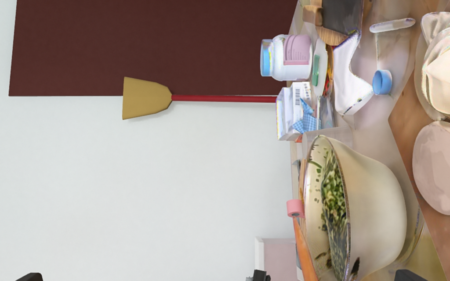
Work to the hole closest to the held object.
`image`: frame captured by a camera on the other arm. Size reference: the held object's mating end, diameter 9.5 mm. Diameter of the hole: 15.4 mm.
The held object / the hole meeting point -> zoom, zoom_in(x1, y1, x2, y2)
zoom_in(260, 180, 360, 280)
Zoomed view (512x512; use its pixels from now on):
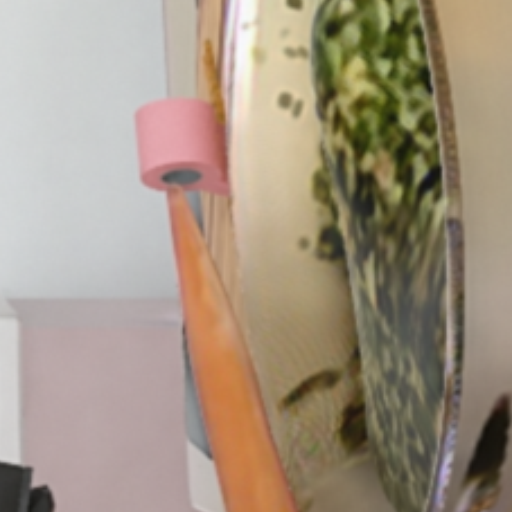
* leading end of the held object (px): (172, 184)
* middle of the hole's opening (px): (181, 177)
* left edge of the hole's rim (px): (162, 178)
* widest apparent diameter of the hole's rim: 38 px
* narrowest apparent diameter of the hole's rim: 14 px
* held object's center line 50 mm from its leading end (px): (204, 302)
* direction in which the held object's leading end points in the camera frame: [-0.15, -0.83, 0.53]
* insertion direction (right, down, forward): [0.00, -0.83, 0.55]
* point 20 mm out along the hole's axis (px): (186, 223)
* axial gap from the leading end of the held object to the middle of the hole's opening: 0.0031 m
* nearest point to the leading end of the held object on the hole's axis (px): (182, 184)
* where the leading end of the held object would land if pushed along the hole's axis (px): (171, 177)
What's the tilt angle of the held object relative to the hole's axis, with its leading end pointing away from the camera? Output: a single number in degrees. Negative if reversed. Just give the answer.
-2.6
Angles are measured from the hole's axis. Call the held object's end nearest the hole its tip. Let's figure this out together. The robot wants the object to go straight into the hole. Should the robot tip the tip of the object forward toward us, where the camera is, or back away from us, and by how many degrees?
Back away from us, 2.6 degrees.
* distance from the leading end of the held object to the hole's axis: 0.0039 m
